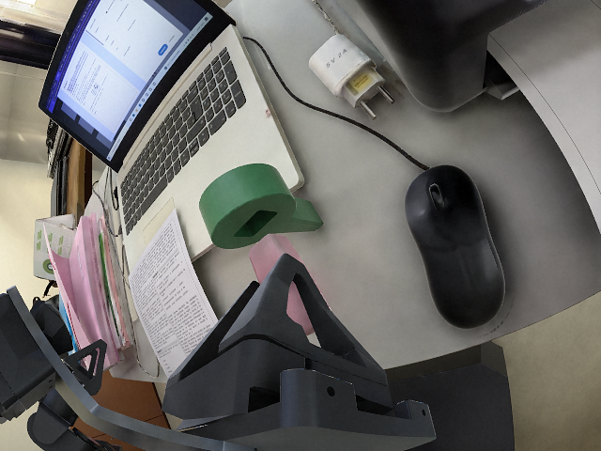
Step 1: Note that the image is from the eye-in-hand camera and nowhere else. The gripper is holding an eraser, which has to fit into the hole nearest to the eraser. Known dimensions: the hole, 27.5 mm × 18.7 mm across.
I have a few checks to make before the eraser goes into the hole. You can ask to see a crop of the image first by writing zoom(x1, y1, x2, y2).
zoom(170, 180, 340, 350)
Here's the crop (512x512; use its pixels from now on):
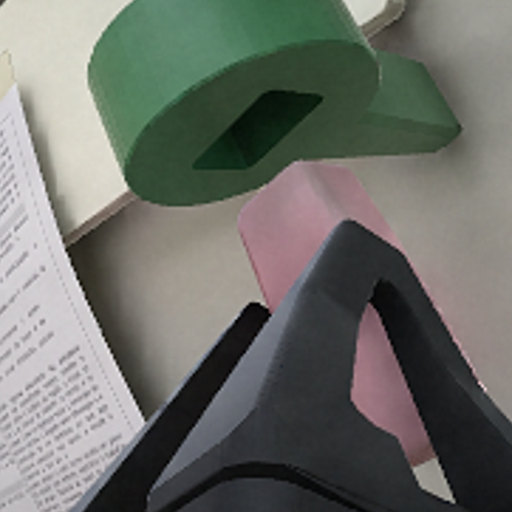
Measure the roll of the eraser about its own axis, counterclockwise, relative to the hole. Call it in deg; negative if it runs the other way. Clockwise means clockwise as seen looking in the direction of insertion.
-3.4
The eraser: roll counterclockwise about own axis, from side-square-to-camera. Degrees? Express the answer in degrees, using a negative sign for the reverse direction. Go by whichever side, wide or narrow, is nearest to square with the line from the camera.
33.0
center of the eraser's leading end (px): (288, 186)
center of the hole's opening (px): (257, 132)
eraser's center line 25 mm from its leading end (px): (342, 292)
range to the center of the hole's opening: 17.8 cm
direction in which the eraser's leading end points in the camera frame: [-0.46, -0.78, 0.42]
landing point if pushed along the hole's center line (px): (260, 131)
